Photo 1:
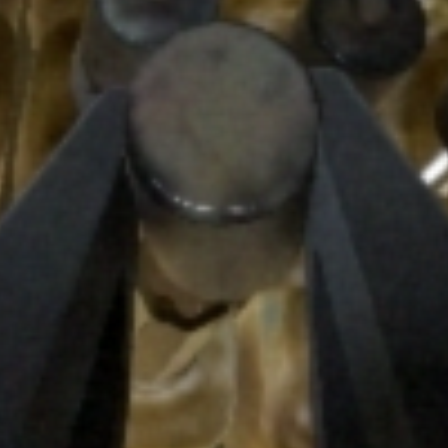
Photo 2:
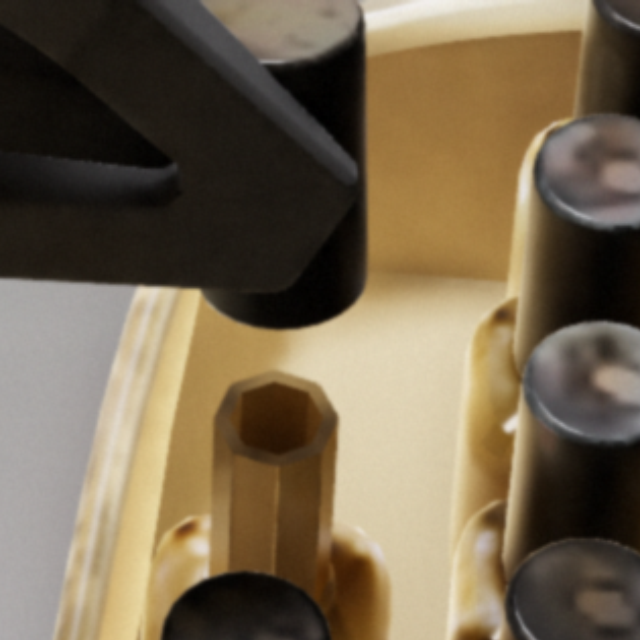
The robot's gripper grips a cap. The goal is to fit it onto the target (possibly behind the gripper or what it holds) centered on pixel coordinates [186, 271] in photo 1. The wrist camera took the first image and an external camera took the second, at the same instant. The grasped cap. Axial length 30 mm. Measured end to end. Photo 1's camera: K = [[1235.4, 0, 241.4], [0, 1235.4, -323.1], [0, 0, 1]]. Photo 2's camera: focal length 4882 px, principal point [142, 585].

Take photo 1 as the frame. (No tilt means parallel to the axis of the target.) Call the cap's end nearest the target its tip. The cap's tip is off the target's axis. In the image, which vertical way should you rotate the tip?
Down
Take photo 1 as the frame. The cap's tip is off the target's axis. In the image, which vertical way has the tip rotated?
Up
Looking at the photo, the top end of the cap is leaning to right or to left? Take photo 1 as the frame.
left
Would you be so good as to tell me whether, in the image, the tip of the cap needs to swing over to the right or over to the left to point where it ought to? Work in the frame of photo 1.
It needs to swing 12° over to the left.
